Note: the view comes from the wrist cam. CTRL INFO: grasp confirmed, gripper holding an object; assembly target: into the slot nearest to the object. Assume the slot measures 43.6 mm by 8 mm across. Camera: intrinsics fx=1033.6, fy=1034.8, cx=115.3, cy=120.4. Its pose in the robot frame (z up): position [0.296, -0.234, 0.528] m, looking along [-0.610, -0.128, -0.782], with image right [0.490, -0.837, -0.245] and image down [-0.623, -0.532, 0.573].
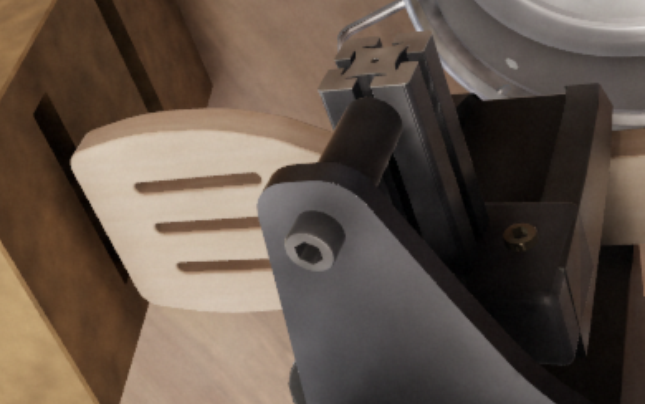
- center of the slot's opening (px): (87, 191)
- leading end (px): (111, 221)
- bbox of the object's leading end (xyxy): [64, 134, 154, 302]
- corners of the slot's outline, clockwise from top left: (45, 90), (134, 258), (125, 285), (32, 115)
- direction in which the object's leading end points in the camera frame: [-0.84, 0.11, 0.54]
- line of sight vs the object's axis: 57 degrees
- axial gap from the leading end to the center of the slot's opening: 5 mm
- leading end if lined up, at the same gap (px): (110, 187)
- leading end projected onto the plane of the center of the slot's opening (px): (87, 225)
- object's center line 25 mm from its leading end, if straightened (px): (234, 200)
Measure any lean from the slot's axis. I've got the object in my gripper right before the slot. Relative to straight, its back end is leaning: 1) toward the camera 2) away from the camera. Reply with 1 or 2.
1
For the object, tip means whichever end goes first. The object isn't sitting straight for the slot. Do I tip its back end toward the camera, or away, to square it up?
Away
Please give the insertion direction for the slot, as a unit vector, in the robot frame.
[-0.81, 0.59, 0.00]
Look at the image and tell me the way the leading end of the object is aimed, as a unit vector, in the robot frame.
[-0.80, 0.57, -0.15]
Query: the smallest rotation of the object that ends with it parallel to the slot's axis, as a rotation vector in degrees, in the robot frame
[5, 7, 0]
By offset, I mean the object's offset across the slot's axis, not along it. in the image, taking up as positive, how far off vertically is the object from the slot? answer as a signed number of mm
-6 mm
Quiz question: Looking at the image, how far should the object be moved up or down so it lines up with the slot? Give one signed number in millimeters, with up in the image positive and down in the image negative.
+6 mm
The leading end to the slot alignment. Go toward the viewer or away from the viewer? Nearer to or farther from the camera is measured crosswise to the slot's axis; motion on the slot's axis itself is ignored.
away
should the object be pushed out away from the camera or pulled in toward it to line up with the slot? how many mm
pushed out away from the camera, 2 mm
